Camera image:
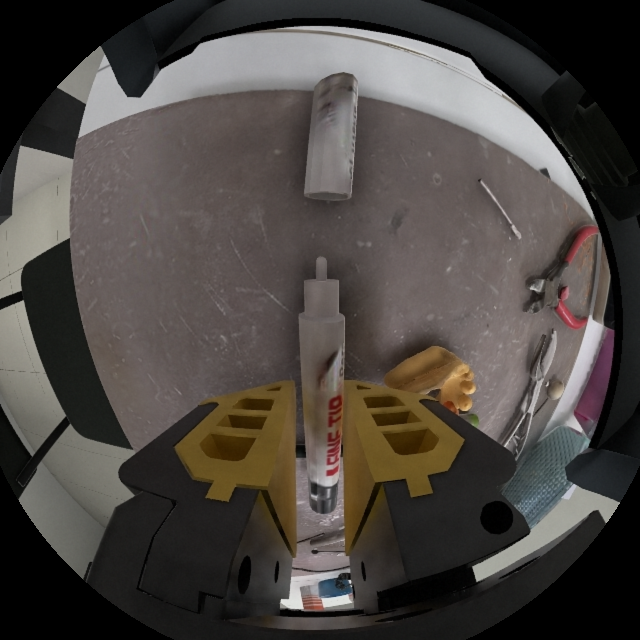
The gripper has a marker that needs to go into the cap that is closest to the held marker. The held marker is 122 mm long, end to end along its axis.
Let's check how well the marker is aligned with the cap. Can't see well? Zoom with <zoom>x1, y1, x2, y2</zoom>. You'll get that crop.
<zoom>190, 170, 470, 450</zoom>
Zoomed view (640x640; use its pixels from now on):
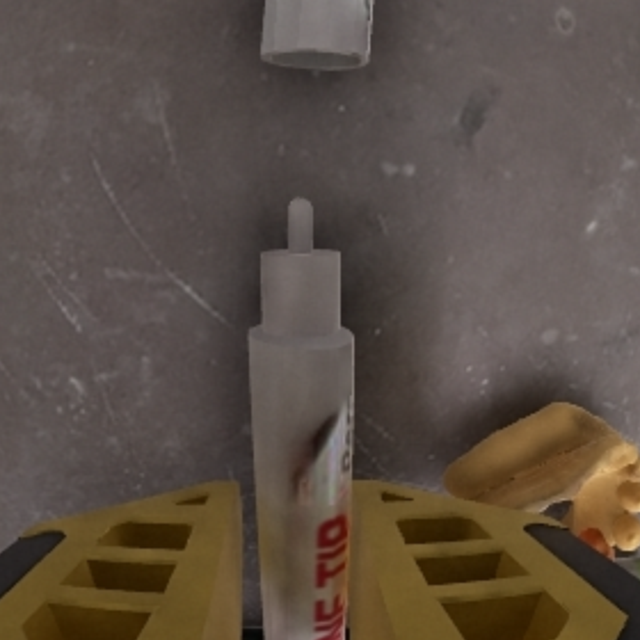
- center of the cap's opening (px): [314, 59]
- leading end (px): [299, 197]
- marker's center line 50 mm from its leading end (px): [303, 520]
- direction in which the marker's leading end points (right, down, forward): [-0.01, -0.97, -0.25]
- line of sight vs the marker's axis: 89 degrees
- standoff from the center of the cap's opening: 19.8 mm
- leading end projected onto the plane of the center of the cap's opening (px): [312, 55]
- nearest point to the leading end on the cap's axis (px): [302, 196]
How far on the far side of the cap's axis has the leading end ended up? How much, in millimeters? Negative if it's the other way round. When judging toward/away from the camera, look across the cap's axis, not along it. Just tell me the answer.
-2.9
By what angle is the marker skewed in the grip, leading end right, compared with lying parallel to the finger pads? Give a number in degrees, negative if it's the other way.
-1
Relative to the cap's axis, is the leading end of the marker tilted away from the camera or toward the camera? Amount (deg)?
away, 4 degrees
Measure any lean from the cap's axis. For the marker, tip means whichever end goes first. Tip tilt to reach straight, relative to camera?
4° toward the camera.
